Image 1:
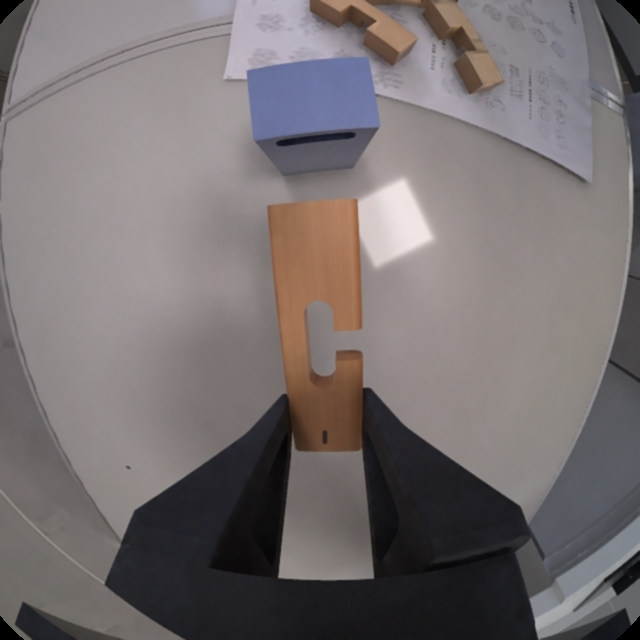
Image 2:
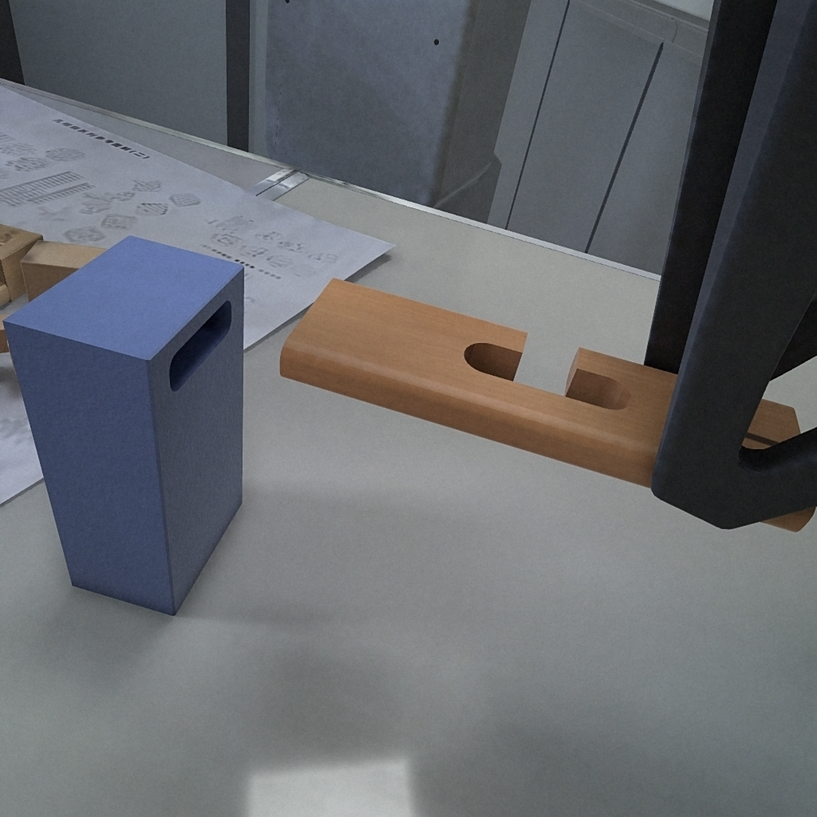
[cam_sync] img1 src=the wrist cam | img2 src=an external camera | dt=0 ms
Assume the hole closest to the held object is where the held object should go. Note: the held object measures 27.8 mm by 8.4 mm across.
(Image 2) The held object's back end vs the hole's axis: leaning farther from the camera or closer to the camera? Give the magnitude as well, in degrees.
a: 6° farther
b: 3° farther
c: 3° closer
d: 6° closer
c
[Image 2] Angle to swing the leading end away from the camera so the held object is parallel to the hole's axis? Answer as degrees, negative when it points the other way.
-3
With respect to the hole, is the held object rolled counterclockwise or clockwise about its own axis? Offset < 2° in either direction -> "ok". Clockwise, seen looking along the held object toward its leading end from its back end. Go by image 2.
Counterclockwise
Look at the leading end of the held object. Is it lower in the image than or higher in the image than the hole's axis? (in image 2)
Higher
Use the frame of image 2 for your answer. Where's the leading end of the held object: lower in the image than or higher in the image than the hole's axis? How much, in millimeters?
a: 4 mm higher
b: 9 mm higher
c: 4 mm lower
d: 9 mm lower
b
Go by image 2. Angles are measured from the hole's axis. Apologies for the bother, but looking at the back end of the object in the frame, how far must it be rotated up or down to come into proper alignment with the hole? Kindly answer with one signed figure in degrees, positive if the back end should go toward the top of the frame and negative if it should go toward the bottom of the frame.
+2°
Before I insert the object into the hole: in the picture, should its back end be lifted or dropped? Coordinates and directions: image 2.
Lifted
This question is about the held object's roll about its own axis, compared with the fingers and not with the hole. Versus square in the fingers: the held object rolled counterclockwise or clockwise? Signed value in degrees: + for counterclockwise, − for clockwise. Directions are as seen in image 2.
+3
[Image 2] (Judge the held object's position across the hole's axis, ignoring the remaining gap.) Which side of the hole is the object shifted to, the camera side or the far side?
The camera side, 12 mm.
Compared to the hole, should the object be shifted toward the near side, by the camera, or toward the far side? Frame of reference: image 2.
Toward the far side, 12 mm.
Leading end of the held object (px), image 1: (312, 202)
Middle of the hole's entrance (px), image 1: (315, 138)
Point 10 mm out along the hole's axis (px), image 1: (319, 164)
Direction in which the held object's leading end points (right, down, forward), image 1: [-0.06, -0.95, -0.31]
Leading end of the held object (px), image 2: (309, 324)
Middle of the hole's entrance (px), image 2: (203, 343)
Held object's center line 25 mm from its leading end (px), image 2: (432, 360)
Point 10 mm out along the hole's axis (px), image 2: (247, 355)
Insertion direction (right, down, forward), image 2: [-0.96, -0.26, 0.07]
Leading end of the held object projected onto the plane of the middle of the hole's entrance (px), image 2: (191, 293)
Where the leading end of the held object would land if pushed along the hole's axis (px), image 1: (302, 128)
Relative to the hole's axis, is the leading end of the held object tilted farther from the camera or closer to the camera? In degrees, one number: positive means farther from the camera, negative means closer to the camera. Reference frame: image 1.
0
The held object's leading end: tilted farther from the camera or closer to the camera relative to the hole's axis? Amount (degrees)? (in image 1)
0°
